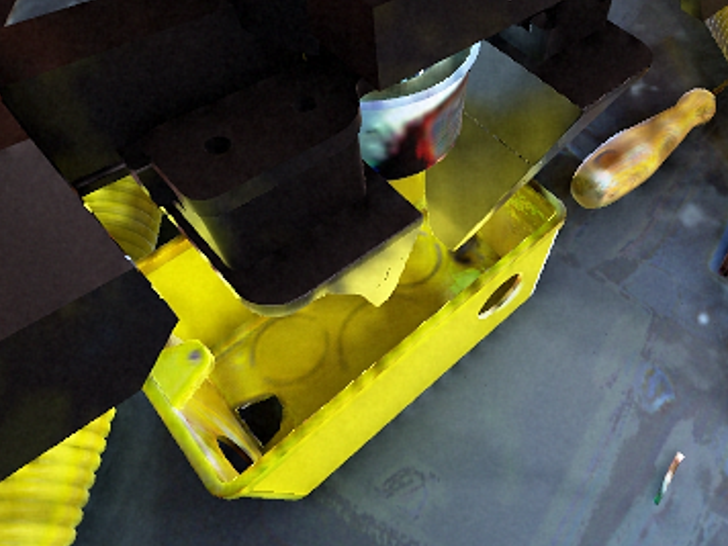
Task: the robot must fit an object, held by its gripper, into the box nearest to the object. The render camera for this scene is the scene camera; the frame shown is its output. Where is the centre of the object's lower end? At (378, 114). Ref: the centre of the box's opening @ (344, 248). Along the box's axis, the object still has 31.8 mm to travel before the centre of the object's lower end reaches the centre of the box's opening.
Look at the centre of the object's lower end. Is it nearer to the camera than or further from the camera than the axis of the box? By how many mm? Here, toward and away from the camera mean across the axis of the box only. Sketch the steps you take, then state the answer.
Lower end at (378, 114), box at (344, 248)
Gap along the axis ≈ 31.8 mm
Pushed straight in, it lands at (396, 201)
Its miss has a component of 32.9 px further from the camera
Scale that way ≈ 2.93 px/mm
Offset = 32.9 / 2.93 = 11.2 mm
Final answer: further, 11.2 mm
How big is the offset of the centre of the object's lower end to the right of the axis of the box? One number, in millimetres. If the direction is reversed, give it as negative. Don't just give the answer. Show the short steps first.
Lower end at (378, 114), box at (344, 248)
Gap along the axis ≈ 31.8 mm
Pushed straight in, it lands at (396, 201)
Its miss has a component of 63.0 px to the right
Scale that way ≈ 3.72 px/mm
Offset = 63.0 / 3.72 = 16.9 mm
Final answer: 16.9
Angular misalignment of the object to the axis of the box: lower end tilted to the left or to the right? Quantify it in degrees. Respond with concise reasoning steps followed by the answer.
Lower end at (378, 114)
10 mm back along its center line: (371, 79)
If it were straight, that would be at (371, 78)
The difference has a component of 0.6 px to the left
At about 4.74 px/mm, that's 0.6 / 4.74 = 0.1 mm
Its upper end leans asin(0.1 / 10) = 1° that way, so its lower end points to the right
Final answer: right, 1°
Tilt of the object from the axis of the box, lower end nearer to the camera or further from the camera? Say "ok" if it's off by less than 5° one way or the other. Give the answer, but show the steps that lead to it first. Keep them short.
Lower end at (378, 114)
10 mm back along its center line: (371, 79)
If it were straight, that would be at (371, 78)
The difference has a component of 1.8 px nearer to the camera
At about 3.19 px/mm, that's 1.8 / 3.19 = 0.6 mm
Its upper end leans asin(0.6 / 10) = 3° that way, so its lower end points further from the camera
Final answer: ok
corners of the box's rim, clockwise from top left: (94, 295), (420, 97), (563, 208), (226, 486)
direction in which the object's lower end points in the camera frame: [-0.04, 0.46, 0.89]
